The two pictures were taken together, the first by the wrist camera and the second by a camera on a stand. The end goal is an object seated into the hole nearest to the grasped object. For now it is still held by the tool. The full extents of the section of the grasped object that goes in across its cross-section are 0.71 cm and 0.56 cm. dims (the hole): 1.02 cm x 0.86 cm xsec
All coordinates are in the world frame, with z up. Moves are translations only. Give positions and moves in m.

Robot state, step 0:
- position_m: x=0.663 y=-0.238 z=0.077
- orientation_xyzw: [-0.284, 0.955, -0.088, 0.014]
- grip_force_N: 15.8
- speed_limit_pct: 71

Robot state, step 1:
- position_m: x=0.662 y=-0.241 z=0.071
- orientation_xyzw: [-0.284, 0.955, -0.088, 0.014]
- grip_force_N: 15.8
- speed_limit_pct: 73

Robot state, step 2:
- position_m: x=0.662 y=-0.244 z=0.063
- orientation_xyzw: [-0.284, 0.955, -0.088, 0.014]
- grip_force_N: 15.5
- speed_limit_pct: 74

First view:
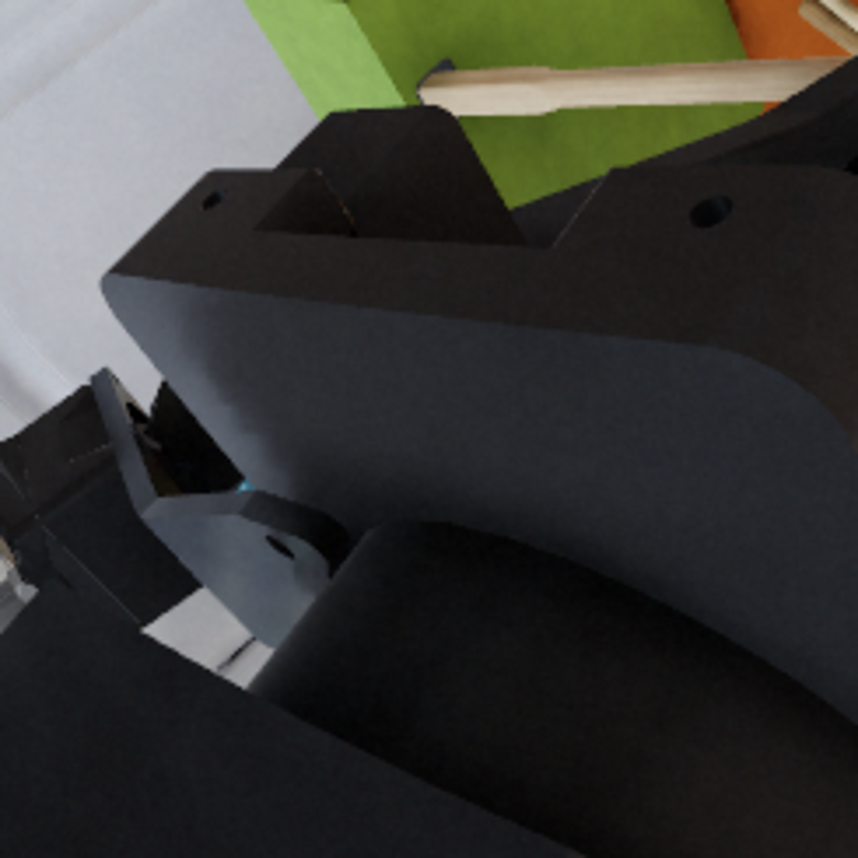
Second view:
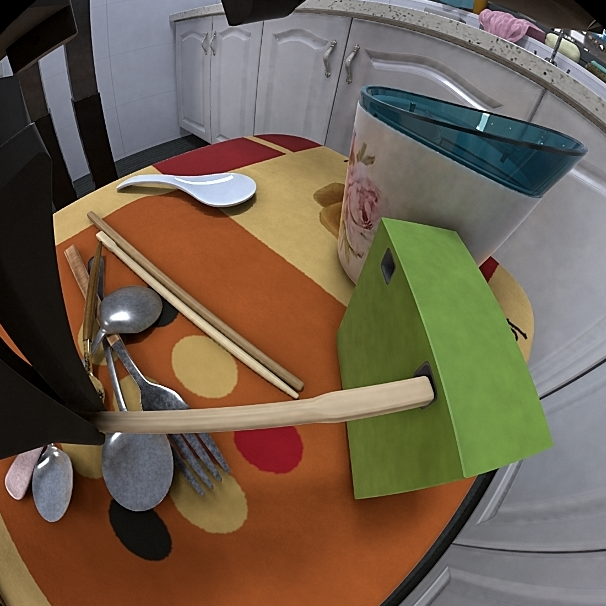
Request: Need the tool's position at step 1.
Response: x=0.662 y=-0.241 z=0.071
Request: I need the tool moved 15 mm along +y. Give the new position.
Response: x=0.662 y=-0.229 z=0.063
